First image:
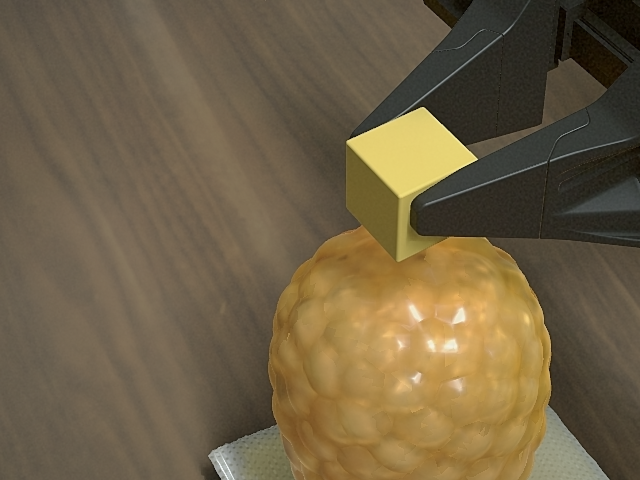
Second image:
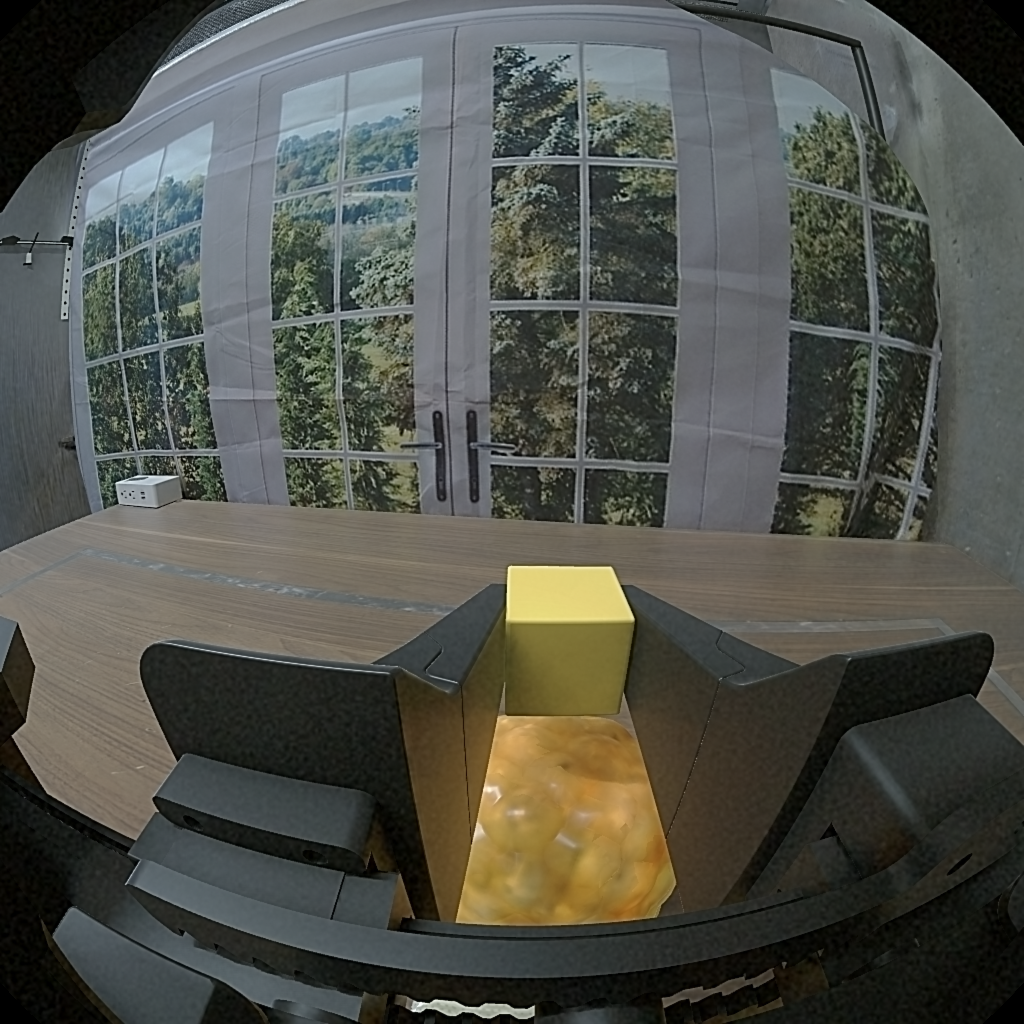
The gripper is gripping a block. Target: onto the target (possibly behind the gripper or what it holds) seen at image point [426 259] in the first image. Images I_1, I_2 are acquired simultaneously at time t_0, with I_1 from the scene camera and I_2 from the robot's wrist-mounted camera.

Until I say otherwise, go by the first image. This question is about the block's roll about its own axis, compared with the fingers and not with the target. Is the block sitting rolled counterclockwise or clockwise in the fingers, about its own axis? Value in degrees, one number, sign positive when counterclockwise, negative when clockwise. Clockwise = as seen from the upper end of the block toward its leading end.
1
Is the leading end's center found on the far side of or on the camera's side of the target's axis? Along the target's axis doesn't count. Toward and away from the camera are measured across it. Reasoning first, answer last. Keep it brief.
The first image: leading end at [408, 217], target at [426, 259]
The second image: leading end at [558, 682], target at [558, 767]
Let g be the gap along the axis, d the offset away from the first image's camera, and s the offset to the right in the first image
s ≈ -5.1 mm
In the first image it looks 11.1 mm out along the axis: 0.66 g + 0.75 d + 0.01 s = 11.1
In the second image it looks 20.0 mm out along the axis: 0.68 g - 0.35 d - 0.64 s = 20.0
Solving: g = 22.2 mm, d = -4.7 mm
So: camera's side
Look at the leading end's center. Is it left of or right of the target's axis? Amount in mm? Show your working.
Leading end at [408, 217], target at [426, 259]
Gap along the axis ≈ 22.2 mm
Pushed straight on, it lands at [407, 271]
Its miss has a component of 18.4 px left
Scale that way ≈ 3.61 px/mm
Offset = 18.4 / 3.61 = 5.1 mm
So: 5.1 mm left
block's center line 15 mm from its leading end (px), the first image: [410, 176]
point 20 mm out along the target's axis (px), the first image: [428, 210]
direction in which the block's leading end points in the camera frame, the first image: [0.01, 0.69, 0.73]
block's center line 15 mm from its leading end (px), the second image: [563, 628]
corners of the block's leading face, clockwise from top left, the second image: [506, 652], [602, 652], [619, 715], [504, 717]
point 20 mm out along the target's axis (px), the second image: [563, 708]
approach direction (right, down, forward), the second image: [0.00, 0.96, 0.29]
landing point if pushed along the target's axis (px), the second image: [554, 748]
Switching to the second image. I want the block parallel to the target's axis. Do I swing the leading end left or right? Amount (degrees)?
1° right
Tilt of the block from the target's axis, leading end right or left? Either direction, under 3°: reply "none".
none
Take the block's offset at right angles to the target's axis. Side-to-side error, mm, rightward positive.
-1.6 mm
